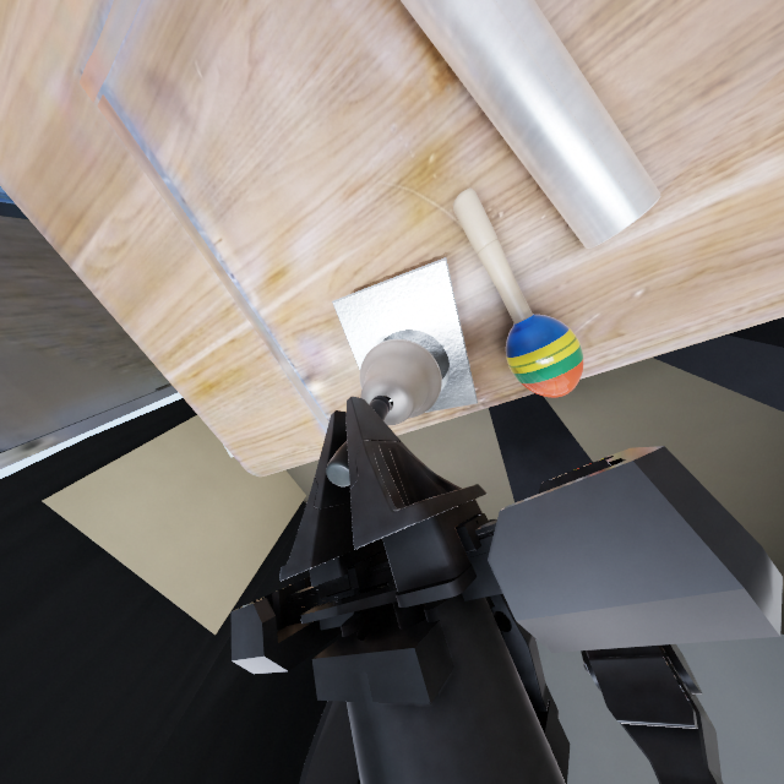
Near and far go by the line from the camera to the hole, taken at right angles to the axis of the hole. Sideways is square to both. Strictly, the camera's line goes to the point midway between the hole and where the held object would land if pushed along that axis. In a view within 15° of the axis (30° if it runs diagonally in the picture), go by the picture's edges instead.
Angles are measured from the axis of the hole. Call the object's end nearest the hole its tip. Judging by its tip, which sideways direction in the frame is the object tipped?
Right
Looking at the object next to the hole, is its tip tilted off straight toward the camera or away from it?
Its tip is tilted off away from the camera.
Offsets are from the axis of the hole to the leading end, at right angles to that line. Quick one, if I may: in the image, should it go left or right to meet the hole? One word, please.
right
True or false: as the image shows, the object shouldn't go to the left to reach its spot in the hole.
True
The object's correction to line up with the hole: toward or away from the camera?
Toward
